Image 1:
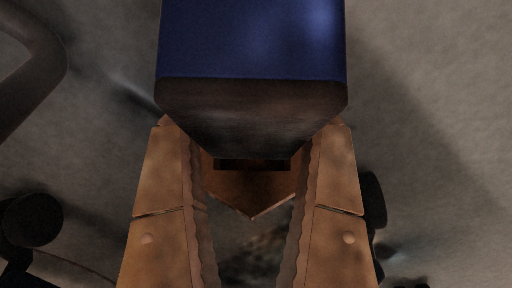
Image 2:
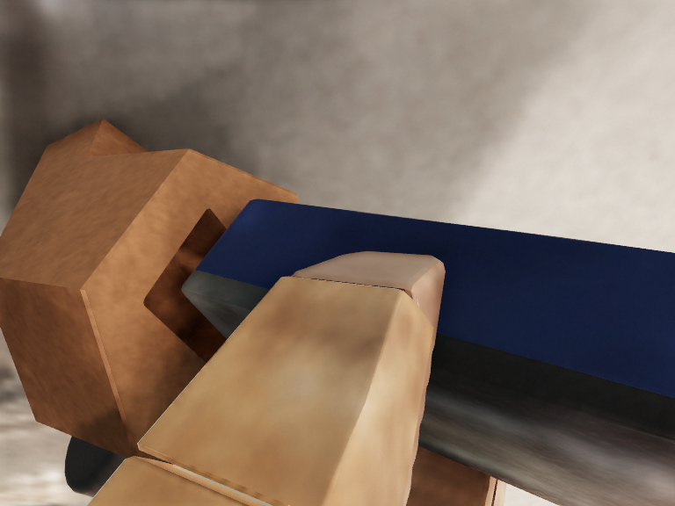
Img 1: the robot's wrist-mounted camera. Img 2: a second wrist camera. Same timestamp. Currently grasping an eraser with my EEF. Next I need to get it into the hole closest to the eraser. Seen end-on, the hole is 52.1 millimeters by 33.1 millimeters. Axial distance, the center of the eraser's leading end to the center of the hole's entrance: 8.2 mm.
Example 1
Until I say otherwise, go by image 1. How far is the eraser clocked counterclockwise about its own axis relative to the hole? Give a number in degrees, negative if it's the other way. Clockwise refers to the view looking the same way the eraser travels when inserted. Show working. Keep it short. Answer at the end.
Across its leading end, its midline runs from (215, 134) to (287, 136)
Matched to the hole, that would run from (215, 135) to (287, 136)
So it's rolled about 0°
So: 0
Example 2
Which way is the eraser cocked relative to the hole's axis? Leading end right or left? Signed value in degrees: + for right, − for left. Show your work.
Leading end at (251, 135)
50 mm back along its center line: (251, 115)
If it were straight, that would be at (251, 103)
The difference has a component of 0.7 px right
At about 2.01 px/mm, that's 0.7 / 2.01 = 0.3 mm
Its back end leans asin(0.3 / 50) = 0° that way
So: 0
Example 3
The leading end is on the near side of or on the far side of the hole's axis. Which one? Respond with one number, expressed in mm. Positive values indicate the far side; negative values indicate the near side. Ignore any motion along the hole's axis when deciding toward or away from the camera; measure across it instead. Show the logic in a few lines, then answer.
Image 1: leading end at (251, 135), hole at (252, 146)
Image 2: leading end at (257, 296), hole at (229, 308)
Let g be the gap along the axis, d the offset away from image 1's camera, and s the offset to the right in image 1
s ≈ -0.3 mm
In image 1 it looks 7.4 mm out along the axis: 0.28 g + 0.96 d = 7.4
In image 2 it looks 7.4 mm out along the axis: 0.71 g + 0.33 d + 0.62 s = 7.4
Solving: g = 8.2 mm, d = 5.3 mm
So: 5.3
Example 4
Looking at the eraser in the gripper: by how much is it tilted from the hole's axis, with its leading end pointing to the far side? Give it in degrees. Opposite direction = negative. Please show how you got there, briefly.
If it were straight, the eraser would be seen about 19° from end-on
It's seen about 11° from end-on
Its back end leans 19 - 11 = 8° to the near side, so its leading end points to the far side
So: 8
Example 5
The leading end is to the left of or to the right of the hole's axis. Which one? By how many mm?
left, 0.3 mm
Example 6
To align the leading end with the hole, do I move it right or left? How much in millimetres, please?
right, 0.3 mm
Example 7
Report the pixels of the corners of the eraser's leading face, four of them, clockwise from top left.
(216, 111), (287, 113), (287, 160), (214, 158)
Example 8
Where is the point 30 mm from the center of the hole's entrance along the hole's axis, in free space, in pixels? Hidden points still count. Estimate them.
(252, 132)
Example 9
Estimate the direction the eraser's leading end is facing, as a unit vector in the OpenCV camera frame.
[-0.02, 0.17, 0.99]
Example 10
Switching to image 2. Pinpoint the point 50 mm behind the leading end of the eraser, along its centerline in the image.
(402, 337)
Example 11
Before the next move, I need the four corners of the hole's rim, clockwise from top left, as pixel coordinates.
(208, 206), (294, 313), (247, 401), (141, 302)
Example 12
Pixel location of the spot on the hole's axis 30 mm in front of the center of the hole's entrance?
(310, 320)
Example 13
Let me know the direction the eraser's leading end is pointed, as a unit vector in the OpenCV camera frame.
[-0.77, -0.15, 0.62]
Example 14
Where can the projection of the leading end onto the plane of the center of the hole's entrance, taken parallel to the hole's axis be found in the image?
(237, 293)
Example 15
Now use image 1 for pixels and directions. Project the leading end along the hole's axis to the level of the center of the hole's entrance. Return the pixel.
(251, 139)
